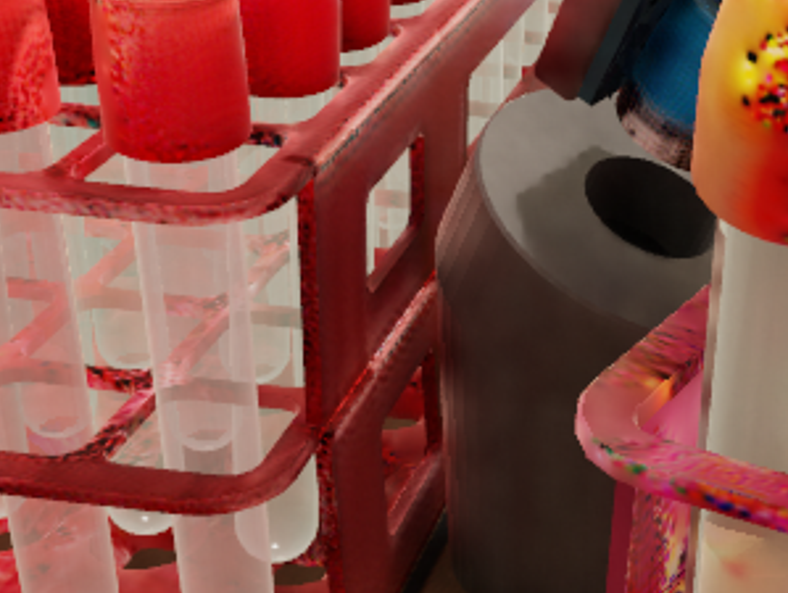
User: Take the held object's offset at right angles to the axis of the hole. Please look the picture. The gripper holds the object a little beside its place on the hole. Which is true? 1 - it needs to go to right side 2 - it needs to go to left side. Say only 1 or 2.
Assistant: 1
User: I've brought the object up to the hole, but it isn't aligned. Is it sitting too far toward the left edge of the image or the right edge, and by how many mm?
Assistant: The left edge, 2 mm
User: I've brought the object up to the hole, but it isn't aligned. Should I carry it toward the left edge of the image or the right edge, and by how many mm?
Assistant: The right edge, 2 mm
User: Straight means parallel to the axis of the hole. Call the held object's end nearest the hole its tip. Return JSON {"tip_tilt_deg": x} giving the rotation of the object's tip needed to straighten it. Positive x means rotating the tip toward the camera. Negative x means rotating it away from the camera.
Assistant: {"tip_tilt_deg": -3}
